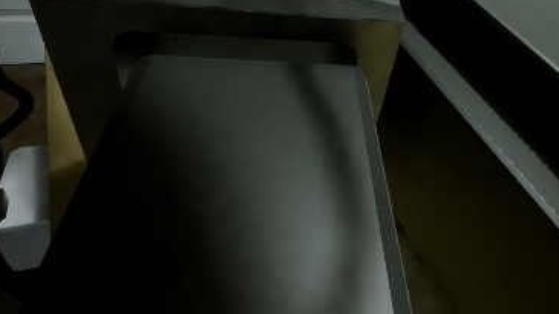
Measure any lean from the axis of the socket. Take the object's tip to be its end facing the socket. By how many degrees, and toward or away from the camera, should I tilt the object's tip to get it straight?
3 degrees, toward the camera.

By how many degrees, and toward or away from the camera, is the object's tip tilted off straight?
3 degrees, away from the camera.

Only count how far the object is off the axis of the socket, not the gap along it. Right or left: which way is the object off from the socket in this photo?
It's off to the right.

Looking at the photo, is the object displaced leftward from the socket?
No

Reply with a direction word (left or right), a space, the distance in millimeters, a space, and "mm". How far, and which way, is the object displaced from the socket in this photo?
right 5 mm
